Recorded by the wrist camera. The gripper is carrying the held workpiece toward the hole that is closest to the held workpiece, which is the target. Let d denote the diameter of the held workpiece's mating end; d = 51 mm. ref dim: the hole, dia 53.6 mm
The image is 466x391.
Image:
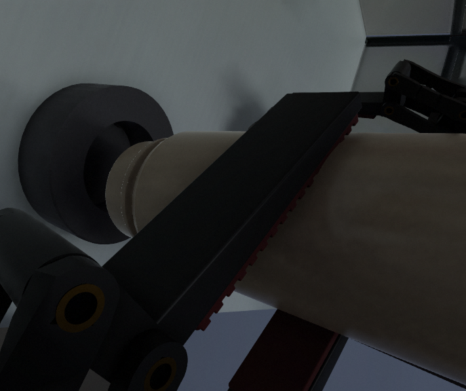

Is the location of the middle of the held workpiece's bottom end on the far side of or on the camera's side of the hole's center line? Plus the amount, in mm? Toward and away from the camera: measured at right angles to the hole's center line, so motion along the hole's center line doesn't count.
Camera's side, 14.2 mm
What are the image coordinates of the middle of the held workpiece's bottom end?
(148, 190)
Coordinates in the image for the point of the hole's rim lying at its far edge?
(154, 178)
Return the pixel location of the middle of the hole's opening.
(124, 168)
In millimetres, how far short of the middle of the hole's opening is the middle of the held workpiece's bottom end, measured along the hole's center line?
35.8 mm
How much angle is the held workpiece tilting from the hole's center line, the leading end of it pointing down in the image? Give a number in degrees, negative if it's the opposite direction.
4
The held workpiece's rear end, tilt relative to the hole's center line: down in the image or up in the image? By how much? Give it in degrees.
Up, 4°
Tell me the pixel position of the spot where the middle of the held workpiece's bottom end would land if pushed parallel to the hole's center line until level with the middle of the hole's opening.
(101, 176)
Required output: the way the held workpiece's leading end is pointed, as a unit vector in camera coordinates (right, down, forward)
[-0.73, -0.13, 0.68]
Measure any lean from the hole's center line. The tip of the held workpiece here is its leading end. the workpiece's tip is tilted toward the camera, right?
no
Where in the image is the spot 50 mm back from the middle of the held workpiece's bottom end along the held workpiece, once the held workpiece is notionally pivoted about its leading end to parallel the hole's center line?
(237, 217)
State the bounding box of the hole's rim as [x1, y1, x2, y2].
[83, 121, 157, 213]
